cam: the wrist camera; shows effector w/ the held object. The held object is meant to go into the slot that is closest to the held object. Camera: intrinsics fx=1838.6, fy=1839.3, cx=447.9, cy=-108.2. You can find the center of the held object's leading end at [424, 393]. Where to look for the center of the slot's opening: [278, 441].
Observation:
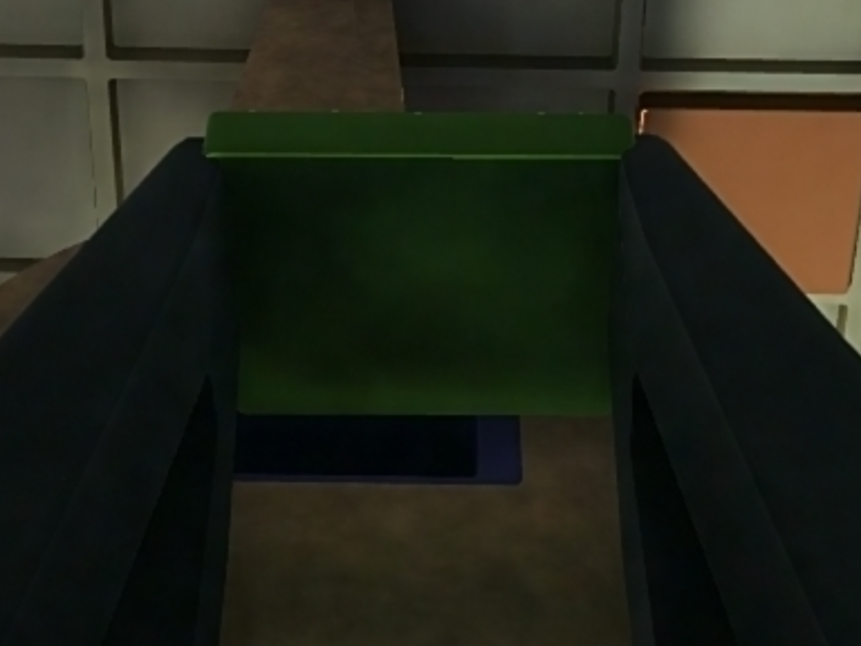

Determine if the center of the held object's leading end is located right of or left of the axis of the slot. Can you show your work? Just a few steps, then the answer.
Leading end at [424, 393], slot at [278, 441]
Gap along the axis ≈ 8.1 mm
Pushed straight in, it lands at [423, 482]
Its miss has a component of 145.0 px right
Scale that way ≈ 13.92 px/mm
Offset = 145.0 / 13.92 = 10.4 mm
So: Right
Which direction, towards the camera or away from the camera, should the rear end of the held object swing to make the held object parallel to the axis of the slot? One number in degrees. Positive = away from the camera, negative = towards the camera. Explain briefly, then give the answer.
Leading end at [424, 393]
20 mm back along its center line: [427, 201]
If it were straight, that would be at [429, 152]
The difference has a component of 42.5 px towards the camera
At about 9.22 px/mm, that's 42.5 / 9.22 = 4.6 mm
Its rear end leans asin(4.6 / 20) = 13° that way, so its leading end points away from the camera
So: +13
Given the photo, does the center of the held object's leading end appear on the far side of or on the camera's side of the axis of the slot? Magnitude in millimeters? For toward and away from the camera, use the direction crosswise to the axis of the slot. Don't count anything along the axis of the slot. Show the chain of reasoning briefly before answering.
Leading end at [424, 393], slot at [278, 441]
Gap along the axis ≈ 8.1 mm
Pushed straight in, it lands at [423, 482]
Its miss has a component of 43.9 px towards the camera
Scale that way ≈ 10.01 px/mm
Offset = 43.9 / 10.01 = 4.4 mm
So: Camera's side, 4.4 mm
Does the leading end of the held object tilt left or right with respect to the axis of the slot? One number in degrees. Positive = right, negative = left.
+1
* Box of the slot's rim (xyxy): [69, 406, 478, 477]
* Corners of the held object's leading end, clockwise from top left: [238, 369], [610, 371], [614, 417], [234, 416]
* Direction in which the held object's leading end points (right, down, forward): [-0.02, 0.77, 0.64]
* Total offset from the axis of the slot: 11.3 mm
